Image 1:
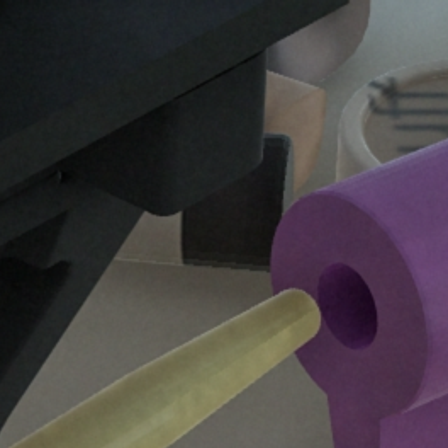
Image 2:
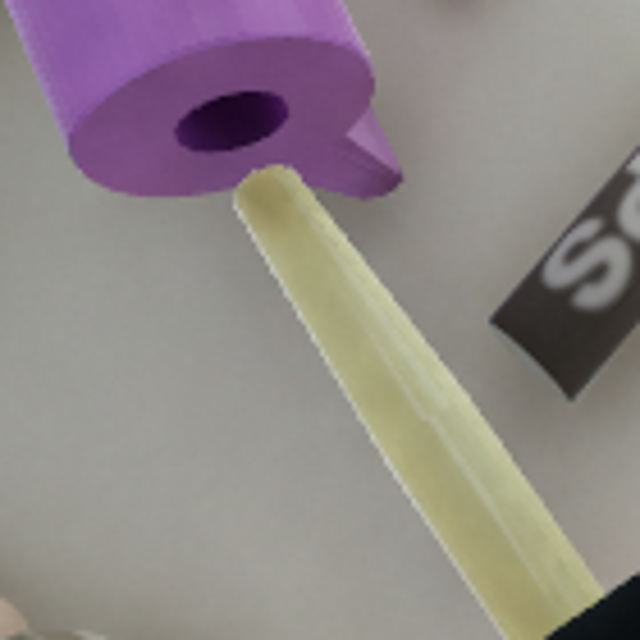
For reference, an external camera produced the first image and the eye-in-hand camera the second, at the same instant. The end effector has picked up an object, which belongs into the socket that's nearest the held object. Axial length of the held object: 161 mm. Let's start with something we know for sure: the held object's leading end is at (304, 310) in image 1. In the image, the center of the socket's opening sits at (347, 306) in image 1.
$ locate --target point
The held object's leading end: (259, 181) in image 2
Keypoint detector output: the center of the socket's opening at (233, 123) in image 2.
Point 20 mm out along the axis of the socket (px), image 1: (235, 353)
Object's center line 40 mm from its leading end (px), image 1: (108, 439)
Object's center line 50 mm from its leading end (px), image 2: (533, 569)
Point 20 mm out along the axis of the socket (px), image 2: (304, 284)
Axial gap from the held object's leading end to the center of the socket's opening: 8.9 mm
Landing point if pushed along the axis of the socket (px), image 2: (227, 109)
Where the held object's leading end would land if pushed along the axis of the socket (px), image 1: (353, 289)
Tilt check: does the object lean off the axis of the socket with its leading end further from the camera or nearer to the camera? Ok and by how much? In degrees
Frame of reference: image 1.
Further, 6 degrees
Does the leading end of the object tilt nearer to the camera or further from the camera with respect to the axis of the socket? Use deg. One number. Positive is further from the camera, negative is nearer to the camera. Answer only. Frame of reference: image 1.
+6
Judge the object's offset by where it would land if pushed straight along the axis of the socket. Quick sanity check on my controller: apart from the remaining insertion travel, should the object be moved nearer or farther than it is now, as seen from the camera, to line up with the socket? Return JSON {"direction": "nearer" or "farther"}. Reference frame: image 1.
{"direction": "farther"}
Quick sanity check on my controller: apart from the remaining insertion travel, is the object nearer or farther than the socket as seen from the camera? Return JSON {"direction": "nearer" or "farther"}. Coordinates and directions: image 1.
{"direction": "nearer"}
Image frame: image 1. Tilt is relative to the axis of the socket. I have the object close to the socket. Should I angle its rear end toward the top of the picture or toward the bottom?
Top
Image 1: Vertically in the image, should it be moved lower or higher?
Lower
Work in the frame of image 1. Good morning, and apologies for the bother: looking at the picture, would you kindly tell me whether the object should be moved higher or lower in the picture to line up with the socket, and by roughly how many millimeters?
Lower, by 1.8 mm
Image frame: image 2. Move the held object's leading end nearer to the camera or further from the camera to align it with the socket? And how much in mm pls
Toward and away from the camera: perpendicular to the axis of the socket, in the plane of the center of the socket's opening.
Further, 3.2 mm
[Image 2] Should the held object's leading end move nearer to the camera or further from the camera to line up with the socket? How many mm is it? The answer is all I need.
Further, 3.2 mm
